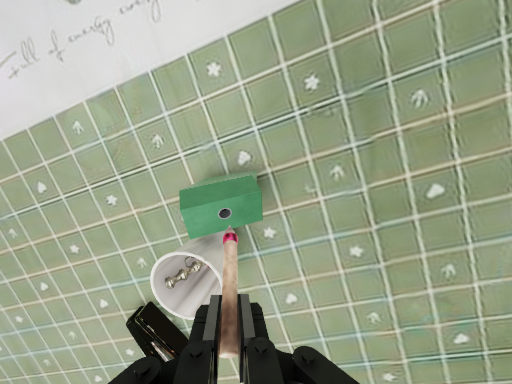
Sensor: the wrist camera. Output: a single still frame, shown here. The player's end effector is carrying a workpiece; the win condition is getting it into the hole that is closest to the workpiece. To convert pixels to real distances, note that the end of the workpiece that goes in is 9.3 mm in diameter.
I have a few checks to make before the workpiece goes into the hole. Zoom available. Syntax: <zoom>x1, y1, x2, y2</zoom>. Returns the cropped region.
<zoom>170, 170, 270, 270</zoom>
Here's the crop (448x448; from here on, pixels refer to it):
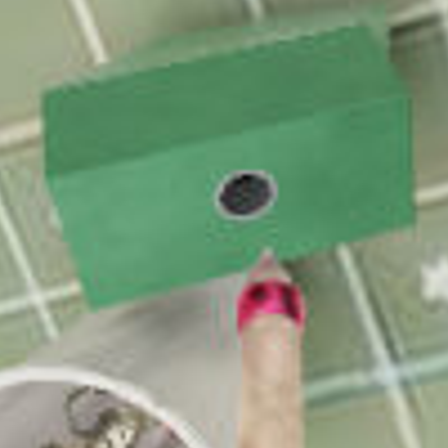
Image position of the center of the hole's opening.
[246, 195]
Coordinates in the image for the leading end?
[267, 249]
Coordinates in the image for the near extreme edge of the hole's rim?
[239, 175]
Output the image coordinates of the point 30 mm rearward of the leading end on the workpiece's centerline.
[267, 386]
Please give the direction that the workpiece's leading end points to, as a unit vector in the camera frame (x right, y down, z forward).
[-0.09, -0.66, 0.74]
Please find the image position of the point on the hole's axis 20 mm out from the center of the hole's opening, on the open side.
[267, 261]
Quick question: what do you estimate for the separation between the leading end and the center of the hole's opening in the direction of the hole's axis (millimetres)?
11 mm
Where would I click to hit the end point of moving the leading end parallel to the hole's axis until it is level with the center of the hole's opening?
[255, 212]
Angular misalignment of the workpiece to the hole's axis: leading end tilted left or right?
Right
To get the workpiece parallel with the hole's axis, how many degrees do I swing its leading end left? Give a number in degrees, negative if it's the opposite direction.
14
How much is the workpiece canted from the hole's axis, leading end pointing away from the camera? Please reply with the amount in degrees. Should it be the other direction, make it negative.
-6
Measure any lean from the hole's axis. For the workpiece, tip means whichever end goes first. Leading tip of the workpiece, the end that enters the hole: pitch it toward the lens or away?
Away
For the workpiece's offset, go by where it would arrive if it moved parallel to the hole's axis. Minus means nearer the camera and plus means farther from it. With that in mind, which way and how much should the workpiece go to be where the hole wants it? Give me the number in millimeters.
-5 mm
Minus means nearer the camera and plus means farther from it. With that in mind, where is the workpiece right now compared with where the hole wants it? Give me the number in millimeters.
+5 mm
